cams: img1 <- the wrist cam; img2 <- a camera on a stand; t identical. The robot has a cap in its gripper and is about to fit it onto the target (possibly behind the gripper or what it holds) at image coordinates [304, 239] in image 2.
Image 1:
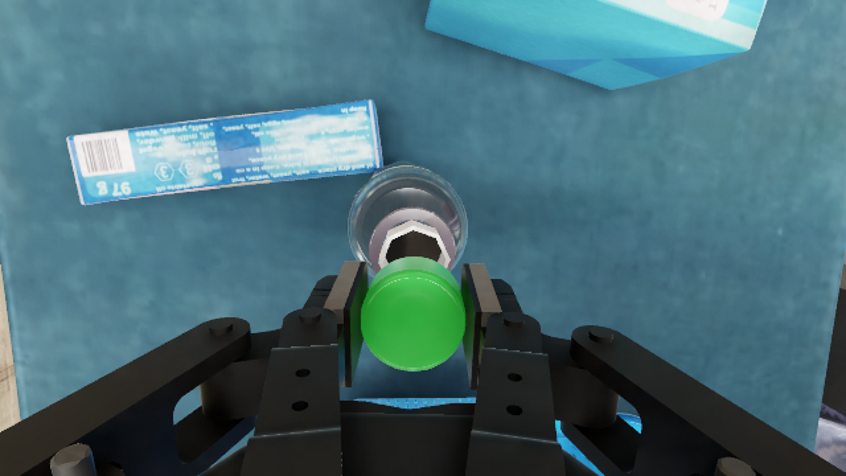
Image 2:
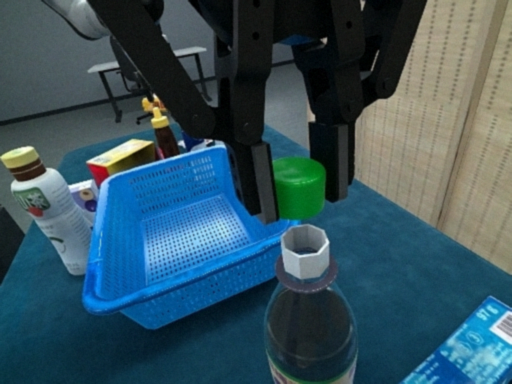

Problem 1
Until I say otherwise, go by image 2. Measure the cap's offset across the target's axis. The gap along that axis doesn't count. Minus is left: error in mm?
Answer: -4 mm
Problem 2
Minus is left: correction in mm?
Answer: 4 mm
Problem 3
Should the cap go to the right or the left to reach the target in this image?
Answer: The right
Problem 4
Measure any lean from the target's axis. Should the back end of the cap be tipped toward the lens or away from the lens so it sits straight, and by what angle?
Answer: Toward the lens, 2°
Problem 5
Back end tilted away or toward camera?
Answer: away
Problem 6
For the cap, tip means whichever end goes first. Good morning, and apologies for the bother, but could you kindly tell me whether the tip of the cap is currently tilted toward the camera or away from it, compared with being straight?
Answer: Toward
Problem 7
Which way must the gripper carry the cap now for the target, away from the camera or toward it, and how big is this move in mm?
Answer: Toward the camera, 9 mm.
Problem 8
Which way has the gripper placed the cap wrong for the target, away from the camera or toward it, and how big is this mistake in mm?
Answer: Away from the camera, 9 mm.
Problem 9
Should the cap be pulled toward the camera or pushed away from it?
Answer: pulled
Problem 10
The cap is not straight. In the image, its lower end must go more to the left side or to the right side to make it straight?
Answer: right
